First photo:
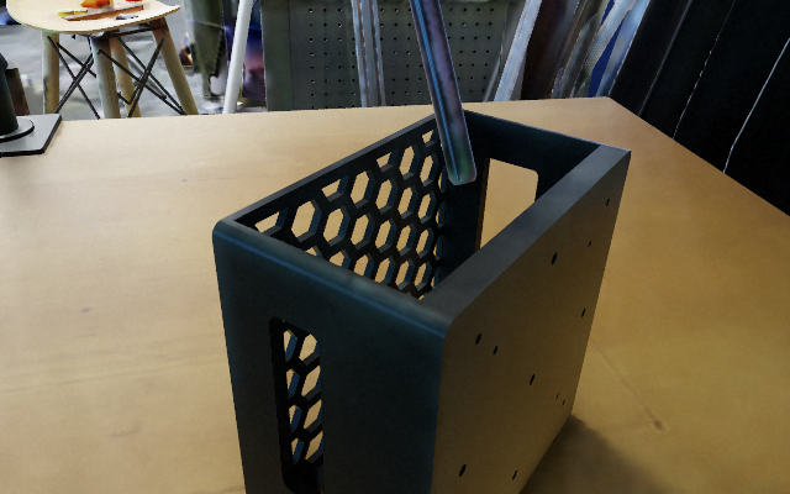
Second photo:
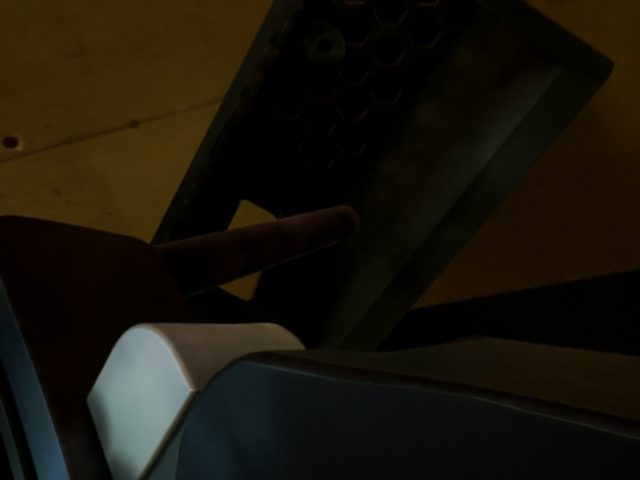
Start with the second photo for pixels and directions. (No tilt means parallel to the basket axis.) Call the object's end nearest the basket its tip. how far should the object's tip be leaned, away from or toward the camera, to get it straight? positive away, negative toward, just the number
-19°
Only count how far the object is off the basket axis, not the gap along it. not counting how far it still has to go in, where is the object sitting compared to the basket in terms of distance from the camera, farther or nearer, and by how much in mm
farther, 6.0 mm
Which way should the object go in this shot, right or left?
It should go left.
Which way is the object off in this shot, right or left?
It's off to the right.
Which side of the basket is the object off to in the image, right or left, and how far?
Right, 8.3 mm
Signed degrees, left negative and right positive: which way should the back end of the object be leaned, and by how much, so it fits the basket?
+20°
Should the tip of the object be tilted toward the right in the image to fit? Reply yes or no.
no
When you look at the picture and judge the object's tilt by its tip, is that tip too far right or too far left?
The tip is too far right.
